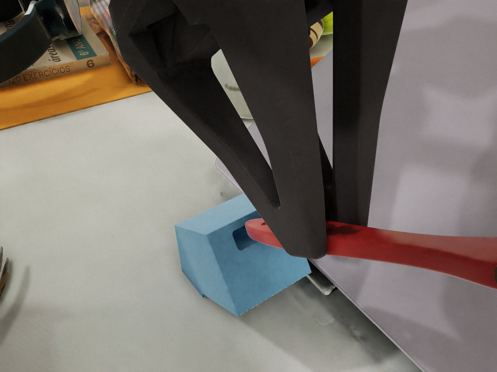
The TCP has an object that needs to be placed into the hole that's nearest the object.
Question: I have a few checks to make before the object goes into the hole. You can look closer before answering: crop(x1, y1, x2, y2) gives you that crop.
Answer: crop(210, 190, 320, 300)
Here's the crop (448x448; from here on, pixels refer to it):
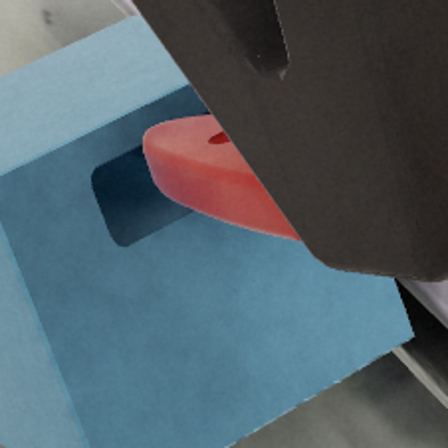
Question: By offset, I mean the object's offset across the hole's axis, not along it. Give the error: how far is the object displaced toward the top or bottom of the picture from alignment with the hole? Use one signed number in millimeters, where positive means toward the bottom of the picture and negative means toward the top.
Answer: -1.8 mm
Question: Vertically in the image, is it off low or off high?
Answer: High
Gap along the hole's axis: 2.3 mm
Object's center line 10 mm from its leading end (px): (216, 158)
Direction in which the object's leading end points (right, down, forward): [-0.45, 0.02, 0.89]
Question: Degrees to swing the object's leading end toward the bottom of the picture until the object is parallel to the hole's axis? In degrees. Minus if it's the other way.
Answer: -2
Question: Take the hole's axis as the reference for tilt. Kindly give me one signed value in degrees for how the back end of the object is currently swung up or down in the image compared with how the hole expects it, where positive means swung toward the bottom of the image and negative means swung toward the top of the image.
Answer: -2°
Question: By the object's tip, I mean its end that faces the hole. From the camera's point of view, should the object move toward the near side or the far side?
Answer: Toward the far side.
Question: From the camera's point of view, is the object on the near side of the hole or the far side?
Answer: The near side.
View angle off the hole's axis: 27 degrees
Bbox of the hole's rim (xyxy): [85, 100, 259, 252]
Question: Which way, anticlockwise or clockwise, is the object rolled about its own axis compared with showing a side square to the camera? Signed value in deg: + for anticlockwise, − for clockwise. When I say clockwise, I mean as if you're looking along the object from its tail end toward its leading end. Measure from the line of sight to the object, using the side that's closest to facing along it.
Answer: 30
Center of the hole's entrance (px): (174, 175)
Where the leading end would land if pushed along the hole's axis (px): (149, 148)
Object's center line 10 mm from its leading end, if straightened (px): (214, 162)
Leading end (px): (160, 151)
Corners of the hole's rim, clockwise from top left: (85, 172), (230, 100), (259, 177), (116, 252)
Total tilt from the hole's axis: 2 degrees
